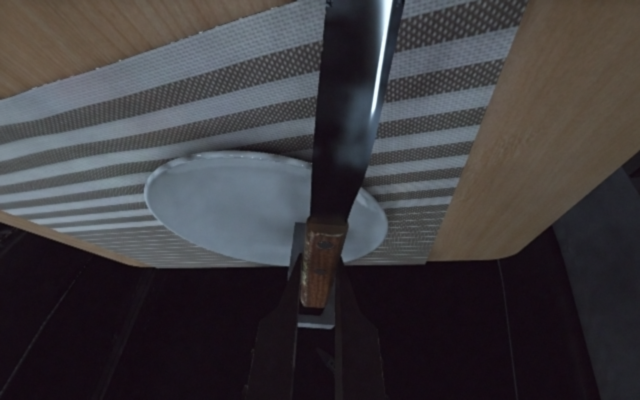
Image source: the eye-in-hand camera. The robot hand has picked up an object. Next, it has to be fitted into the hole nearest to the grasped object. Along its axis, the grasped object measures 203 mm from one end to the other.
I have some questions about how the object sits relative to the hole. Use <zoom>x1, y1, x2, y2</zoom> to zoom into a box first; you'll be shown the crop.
<zoom>280, 240, 380, 340</zoom>
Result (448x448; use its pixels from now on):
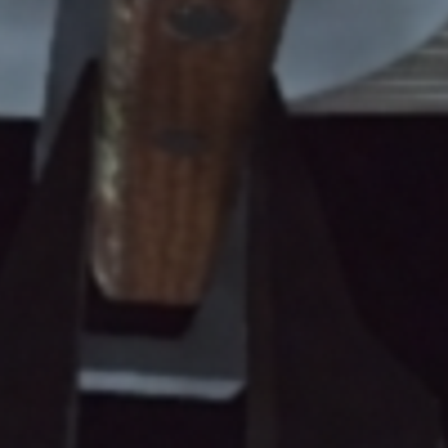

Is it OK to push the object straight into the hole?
Not yet. Swing the object's rear end 6 degrees down in the image, pivoting on its leading end. Shift the object 3.3 mm left. Then slide it straight in.

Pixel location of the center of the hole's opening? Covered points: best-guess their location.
(132, 281)

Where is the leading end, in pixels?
(155, 262)

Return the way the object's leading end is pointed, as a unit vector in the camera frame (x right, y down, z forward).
[-0.07, 0.62, 0.78]

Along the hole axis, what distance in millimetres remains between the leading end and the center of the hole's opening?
Can't tell exactly when looking along the axis: about 17 to 38 mm. A look from the side would settle it.

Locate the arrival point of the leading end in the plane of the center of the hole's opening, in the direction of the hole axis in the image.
(151, 286)
